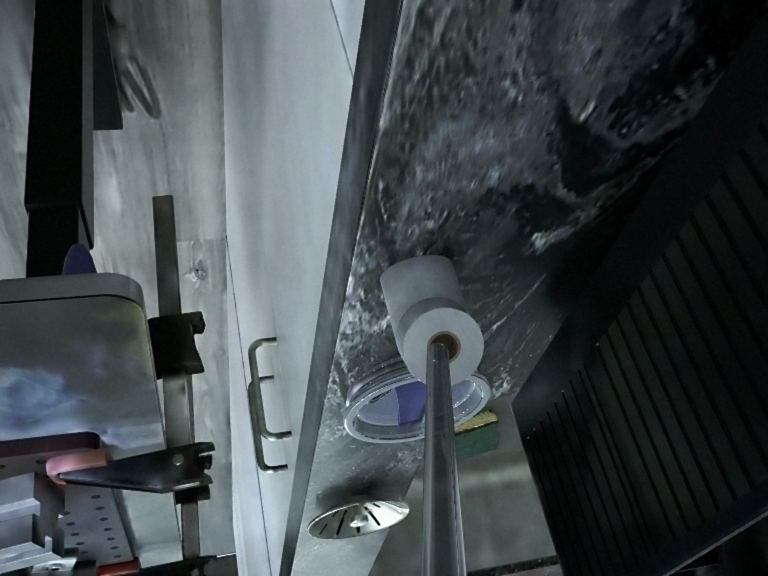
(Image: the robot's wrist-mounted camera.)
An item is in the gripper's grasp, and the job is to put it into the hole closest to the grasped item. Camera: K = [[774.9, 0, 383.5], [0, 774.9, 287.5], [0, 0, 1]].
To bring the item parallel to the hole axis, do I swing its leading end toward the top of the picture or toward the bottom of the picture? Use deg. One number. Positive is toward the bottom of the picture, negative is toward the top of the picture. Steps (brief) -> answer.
Leading end at (437, 353)
50 mm back along its center line: (438, 389)
If it were straight, that would be at (465, 393)
The difference has a component of 4.3 px toward the top of the picture
At about 2.62 px/mm, that's 4.3 / 2.62 = 1.6 mm
Its tail end leans asin(1.6 / 50) = 2° that way, so its leading end points toward the bottom of the picture
Final answer: -2
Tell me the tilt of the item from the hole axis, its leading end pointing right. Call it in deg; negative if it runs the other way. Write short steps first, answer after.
Leading end at (437, 353)
50 mm back along its center line: (438, 389)
If it were straight, that would be at (465, 393)
The difference has a component of 26.1 px left
At about 2.71 px/mm, that's 26.1 / 2.71 = 9.6 mm
Its tail end leans asin(9.6 / 50) = 11° that way, so its leading end points right
Final answer: 11
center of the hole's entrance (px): (443, 347)
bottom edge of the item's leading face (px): (437, 363)
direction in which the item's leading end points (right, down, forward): [0.06, -0.18, 0.98]
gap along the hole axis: 6.9 mm
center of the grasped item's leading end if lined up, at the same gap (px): (447, 352)
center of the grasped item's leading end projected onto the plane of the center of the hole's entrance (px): (434, 348)
